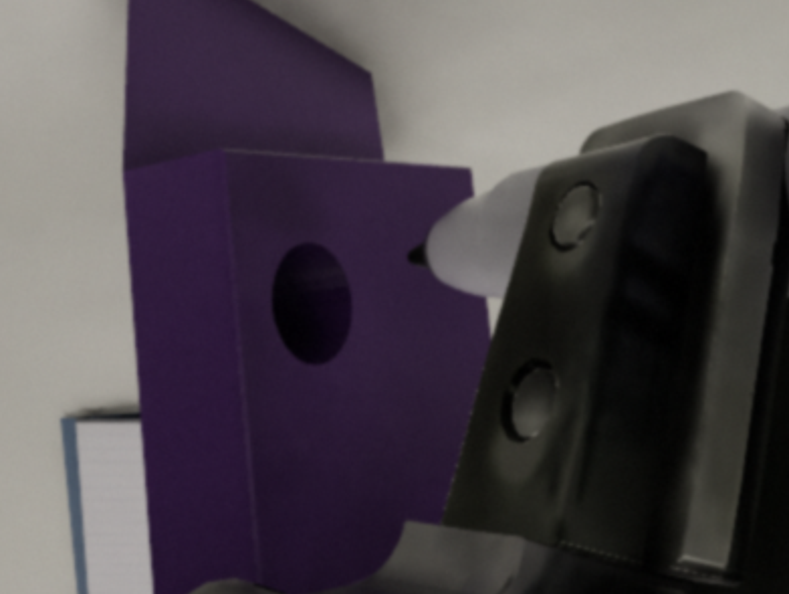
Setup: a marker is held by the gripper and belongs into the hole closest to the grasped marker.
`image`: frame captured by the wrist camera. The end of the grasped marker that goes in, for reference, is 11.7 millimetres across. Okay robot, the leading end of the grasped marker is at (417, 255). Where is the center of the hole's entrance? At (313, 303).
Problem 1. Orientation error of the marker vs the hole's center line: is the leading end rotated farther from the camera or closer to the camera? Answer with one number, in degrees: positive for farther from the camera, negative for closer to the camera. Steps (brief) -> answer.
If it were straight, the marker would be seen about 55° from end-on
It's seen about 30° from end-on
Its rear end leans 55 - 30 = 25° closer to the camera, so its leading end points farther from the camera
So: 25
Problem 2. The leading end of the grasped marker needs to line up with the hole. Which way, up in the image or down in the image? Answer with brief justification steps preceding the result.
Leading end at (417, 255), hole at (313, 303)
Gap along the axis ≈ 13.2 mm
Pushed straight in, it lands at (340, 268)
Its miss has a component of 30.5 px up in the image
Scale that way ≈ 7.3 px/mm
Offset = 30.5 / 7.3 = 4.2 mm
So: down
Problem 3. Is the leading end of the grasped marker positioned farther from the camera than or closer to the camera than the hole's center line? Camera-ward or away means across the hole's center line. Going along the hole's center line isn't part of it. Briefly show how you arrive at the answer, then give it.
Leading end at (417, 255), hole at (313, 303)
Gap along the axis ≈ 13.2 mm
Pushed straight in, it lands at (340, 268)
Its miss has a component of 31.2 px farther from the camera
Scale that way ≈ 4.67 px/mm
Offset = 31.2 / 4.67 = 6.7 mm
So: farther
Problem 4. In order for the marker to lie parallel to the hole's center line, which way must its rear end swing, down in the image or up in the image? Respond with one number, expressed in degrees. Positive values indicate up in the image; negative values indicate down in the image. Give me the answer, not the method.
1
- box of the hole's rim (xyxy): [272, 242, 351, 364]
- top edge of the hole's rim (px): (306, 242)
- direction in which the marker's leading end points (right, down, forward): [-0.58, 0.16, 0.80]
